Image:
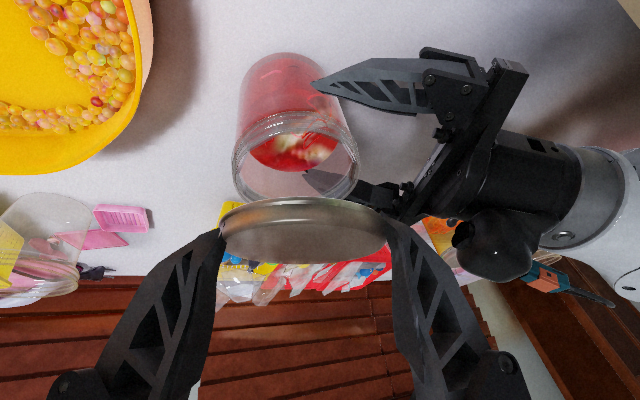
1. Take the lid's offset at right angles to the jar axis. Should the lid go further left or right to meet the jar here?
right
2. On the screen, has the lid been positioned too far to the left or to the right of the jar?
It has been positioned too far to the left.
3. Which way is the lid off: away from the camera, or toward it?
toward
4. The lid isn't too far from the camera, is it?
No, it isn't.
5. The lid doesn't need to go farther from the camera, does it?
Yes, it does.
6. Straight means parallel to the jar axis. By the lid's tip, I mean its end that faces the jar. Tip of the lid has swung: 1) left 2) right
2
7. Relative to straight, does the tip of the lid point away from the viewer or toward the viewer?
toward
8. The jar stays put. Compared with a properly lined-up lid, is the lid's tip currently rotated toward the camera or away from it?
The tip is rotated 11° toward the camera.
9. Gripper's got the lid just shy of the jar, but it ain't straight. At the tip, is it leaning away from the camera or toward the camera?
Toward
